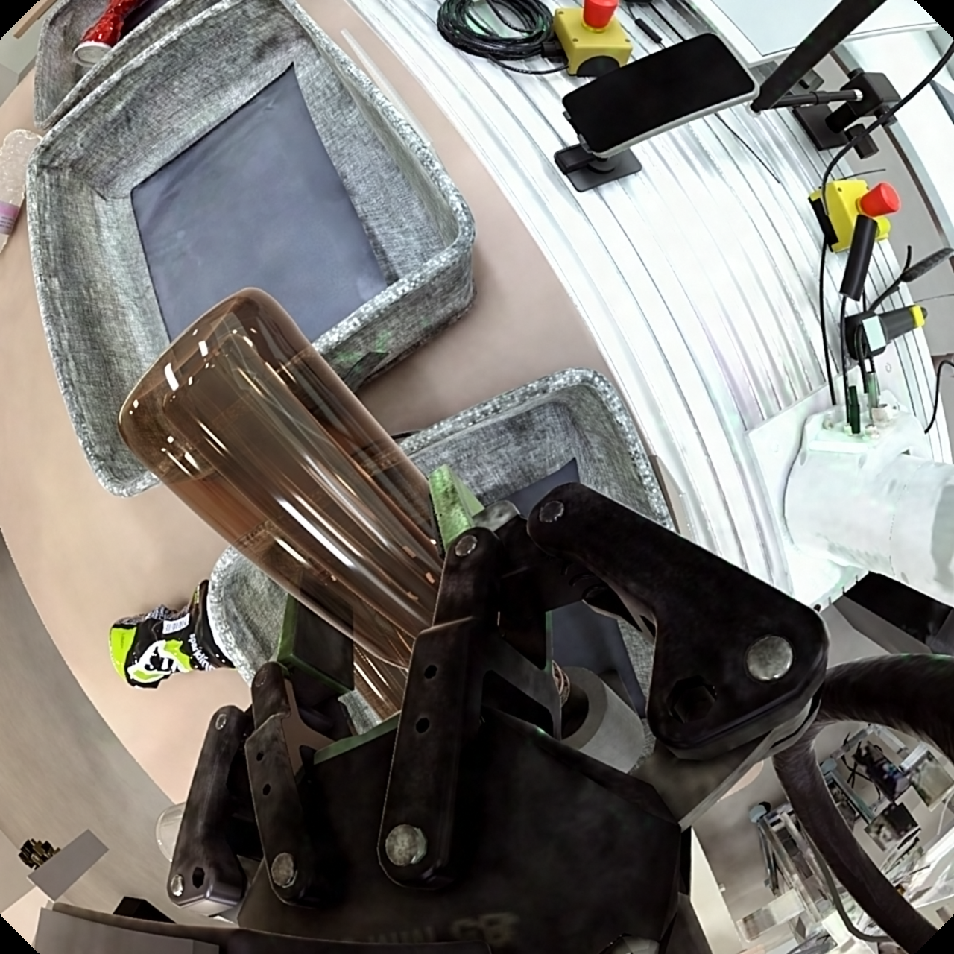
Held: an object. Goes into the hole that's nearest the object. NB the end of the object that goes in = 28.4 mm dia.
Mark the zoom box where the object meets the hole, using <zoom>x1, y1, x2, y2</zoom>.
<zoom>520, 650, 630, 760</zoom>
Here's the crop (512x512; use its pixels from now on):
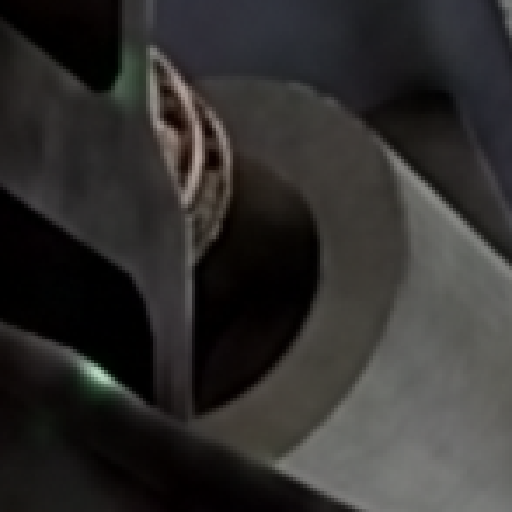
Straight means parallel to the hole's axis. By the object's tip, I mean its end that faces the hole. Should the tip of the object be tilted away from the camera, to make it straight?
No
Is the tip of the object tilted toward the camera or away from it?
away
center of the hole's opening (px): (180, 284)
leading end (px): (118, 198)
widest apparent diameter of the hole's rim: 303 px
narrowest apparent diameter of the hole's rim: 238 px
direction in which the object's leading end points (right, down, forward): [0.54, 0.67, 0.51]
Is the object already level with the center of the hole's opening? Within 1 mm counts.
no
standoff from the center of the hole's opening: 18 mm
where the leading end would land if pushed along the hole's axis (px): (199, 260)
